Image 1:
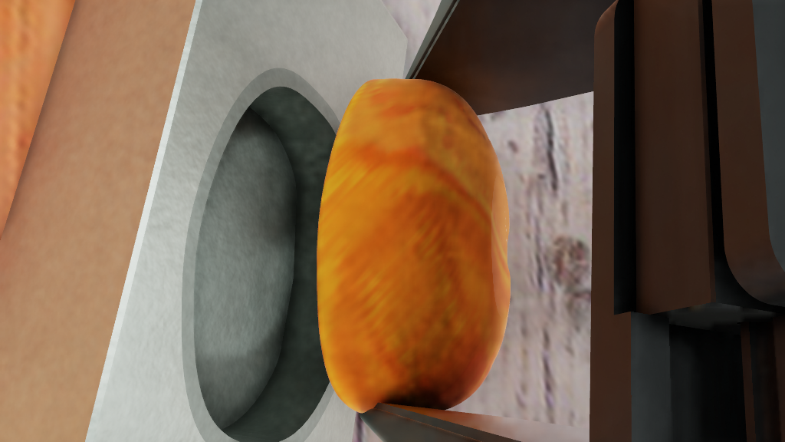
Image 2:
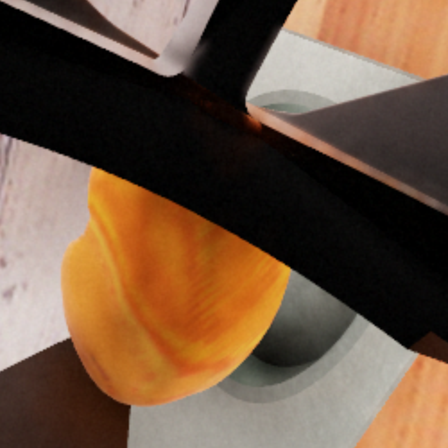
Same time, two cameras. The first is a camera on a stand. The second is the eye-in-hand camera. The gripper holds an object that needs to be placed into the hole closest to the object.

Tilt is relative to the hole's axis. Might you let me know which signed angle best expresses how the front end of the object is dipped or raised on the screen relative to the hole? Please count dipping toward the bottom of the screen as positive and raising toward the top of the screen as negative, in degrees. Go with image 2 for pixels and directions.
-2°

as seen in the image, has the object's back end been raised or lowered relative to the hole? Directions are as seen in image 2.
it's been lowered.

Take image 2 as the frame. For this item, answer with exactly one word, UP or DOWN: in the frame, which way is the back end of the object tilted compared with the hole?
DOWN

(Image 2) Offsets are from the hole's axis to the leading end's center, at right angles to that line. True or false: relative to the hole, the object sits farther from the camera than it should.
True

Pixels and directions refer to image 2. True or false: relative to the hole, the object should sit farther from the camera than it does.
False

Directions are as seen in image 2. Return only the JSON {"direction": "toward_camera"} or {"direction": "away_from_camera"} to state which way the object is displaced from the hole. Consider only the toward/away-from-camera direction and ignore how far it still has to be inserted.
{"direction": "away_from_camera"}
